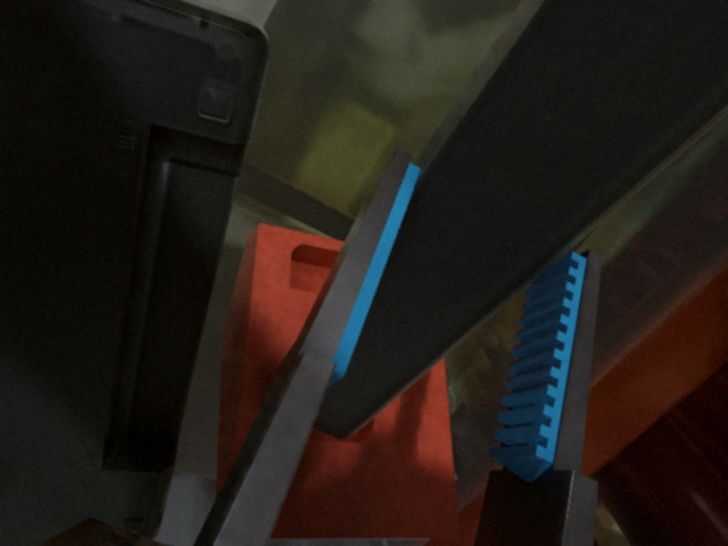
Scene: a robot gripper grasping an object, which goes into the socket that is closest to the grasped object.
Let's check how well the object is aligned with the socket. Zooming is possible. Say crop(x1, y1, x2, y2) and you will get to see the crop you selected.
crop(110, 160, 460, 510)
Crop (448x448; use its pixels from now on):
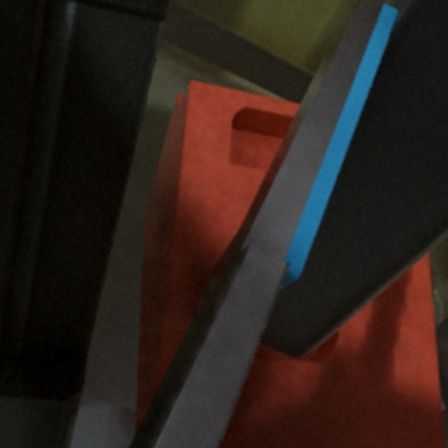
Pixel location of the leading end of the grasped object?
(266, 308)
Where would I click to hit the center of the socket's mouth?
(280, 320)
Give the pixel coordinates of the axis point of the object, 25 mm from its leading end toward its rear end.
(296, 273)
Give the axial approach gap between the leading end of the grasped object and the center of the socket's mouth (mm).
7
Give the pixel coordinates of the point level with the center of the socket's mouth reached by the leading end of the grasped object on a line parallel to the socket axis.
(259, 313)
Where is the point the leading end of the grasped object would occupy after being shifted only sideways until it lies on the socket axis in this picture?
(287, 315)
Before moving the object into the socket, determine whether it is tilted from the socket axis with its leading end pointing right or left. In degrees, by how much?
1° left
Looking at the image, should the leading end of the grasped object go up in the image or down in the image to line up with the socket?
down
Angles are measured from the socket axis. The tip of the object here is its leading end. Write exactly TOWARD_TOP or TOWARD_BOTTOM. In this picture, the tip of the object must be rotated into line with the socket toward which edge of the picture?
TOWARD_TOP
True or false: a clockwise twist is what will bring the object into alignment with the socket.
False
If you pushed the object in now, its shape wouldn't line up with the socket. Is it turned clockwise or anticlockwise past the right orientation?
It's turned clockwise past it.
